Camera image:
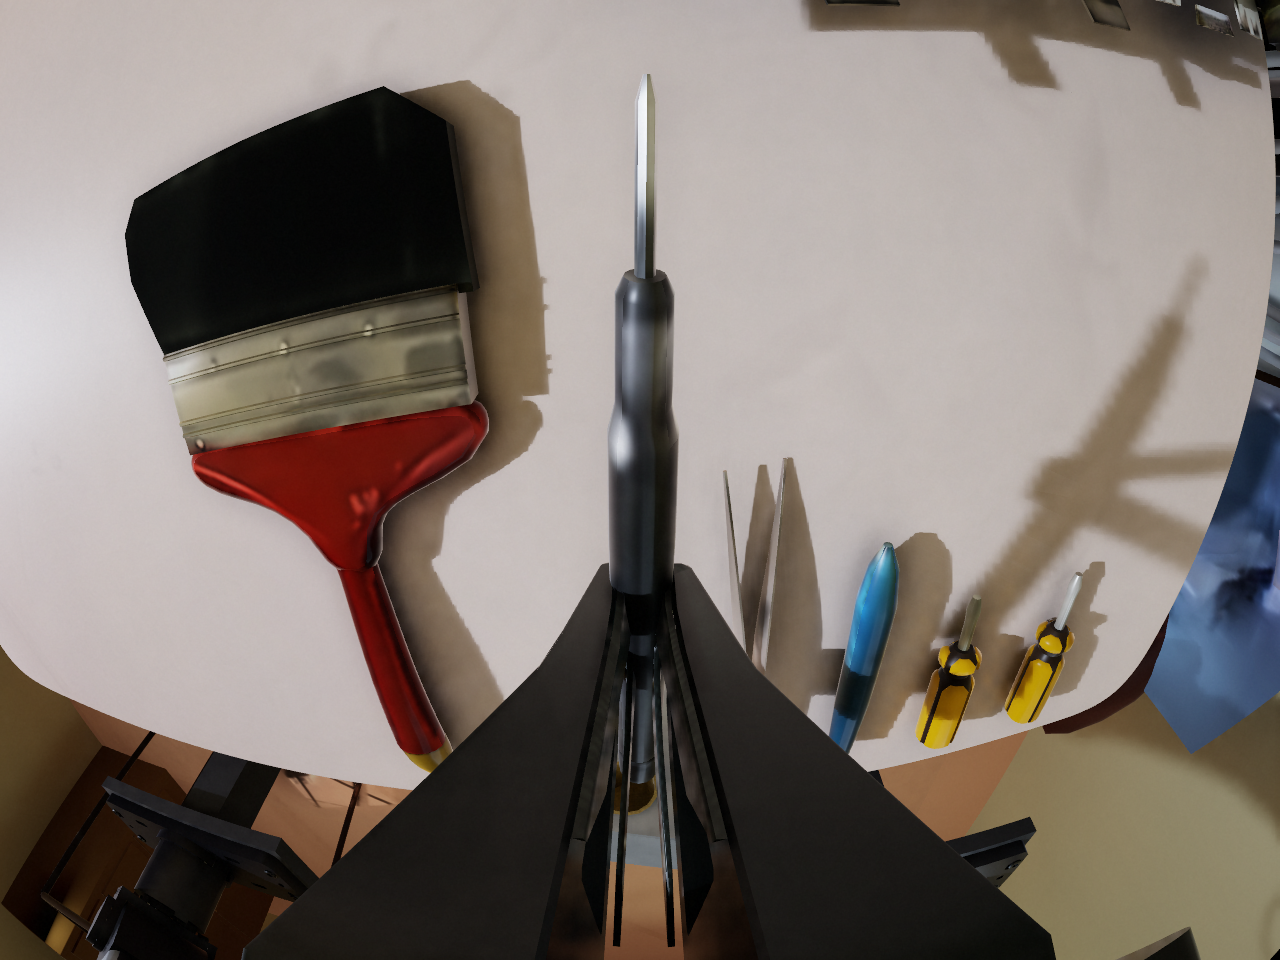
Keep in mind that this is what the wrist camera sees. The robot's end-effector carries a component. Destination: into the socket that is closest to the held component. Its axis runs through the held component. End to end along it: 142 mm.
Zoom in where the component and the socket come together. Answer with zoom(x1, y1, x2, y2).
zoom(520, 630, 760, 870)
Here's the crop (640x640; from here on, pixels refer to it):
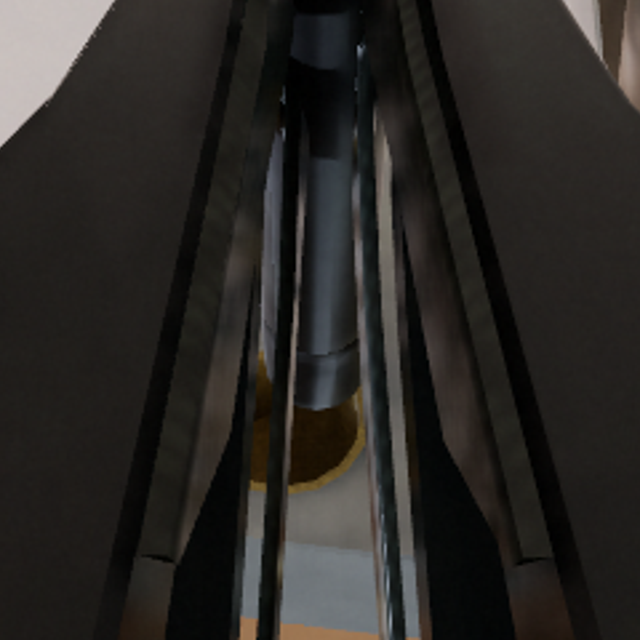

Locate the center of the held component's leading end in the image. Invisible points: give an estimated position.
(316, 361)

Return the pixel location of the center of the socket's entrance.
(284, 418)

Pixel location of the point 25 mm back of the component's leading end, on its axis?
(318, 242)

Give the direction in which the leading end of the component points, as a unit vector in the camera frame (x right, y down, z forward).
[-0.01, 0.79, 0.61]

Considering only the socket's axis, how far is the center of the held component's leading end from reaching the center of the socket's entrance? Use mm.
6.4 mm

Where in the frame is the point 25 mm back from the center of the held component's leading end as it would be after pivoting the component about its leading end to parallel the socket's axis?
(300, 191)

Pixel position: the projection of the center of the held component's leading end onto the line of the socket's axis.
(280, 382)

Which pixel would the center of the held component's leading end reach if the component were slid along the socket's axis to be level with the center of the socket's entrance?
(320, 397)

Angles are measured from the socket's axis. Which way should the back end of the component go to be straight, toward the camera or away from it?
Away from the camera, by 13°.

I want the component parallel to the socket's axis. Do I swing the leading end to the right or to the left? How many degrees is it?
2° right

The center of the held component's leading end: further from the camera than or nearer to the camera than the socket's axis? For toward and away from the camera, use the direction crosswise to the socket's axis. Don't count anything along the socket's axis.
further

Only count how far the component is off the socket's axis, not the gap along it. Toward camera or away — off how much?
2.1 mm away from the camera.

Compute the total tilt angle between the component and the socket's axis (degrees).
13
